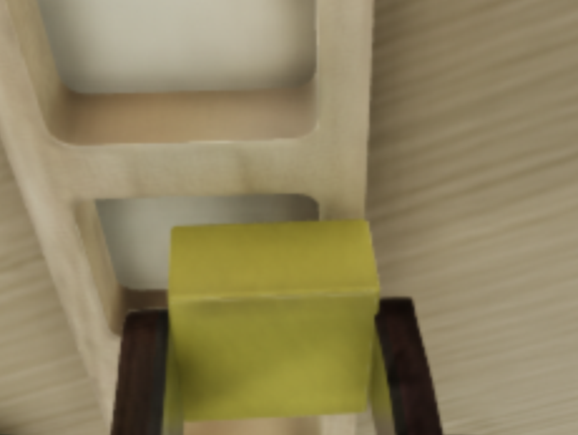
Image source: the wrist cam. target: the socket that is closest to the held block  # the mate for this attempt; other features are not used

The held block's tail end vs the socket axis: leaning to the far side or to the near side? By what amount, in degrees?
Near side, 7°
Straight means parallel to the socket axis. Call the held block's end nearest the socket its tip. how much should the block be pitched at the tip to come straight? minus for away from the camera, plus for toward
+7°
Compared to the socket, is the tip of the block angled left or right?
Left.
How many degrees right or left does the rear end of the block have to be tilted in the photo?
3° left.
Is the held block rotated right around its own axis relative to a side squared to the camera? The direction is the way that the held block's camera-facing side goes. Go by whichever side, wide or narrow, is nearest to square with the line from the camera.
Yes
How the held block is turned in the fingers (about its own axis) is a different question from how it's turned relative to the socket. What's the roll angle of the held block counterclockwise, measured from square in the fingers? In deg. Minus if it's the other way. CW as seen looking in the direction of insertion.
-3
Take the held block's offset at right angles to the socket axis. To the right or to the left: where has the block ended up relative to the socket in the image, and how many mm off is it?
To the right, 11 mm
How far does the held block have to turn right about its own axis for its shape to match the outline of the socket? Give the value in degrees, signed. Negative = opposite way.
-2
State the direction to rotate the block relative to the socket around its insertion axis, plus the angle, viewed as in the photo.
counterclockwise, 2°
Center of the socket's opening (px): [206, 273]
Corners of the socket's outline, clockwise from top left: [68, 200], [320, 193], [321, 334], [111, 340]
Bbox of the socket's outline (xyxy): [68, 193, 321, 340]
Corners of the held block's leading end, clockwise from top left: [169, 222], [368, 215], [356, 341], [182, 349]
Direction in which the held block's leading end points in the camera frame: [-0.08, -0.68, 0.73]
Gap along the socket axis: 3 mm
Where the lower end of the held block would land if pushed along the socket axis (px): [270, 273]
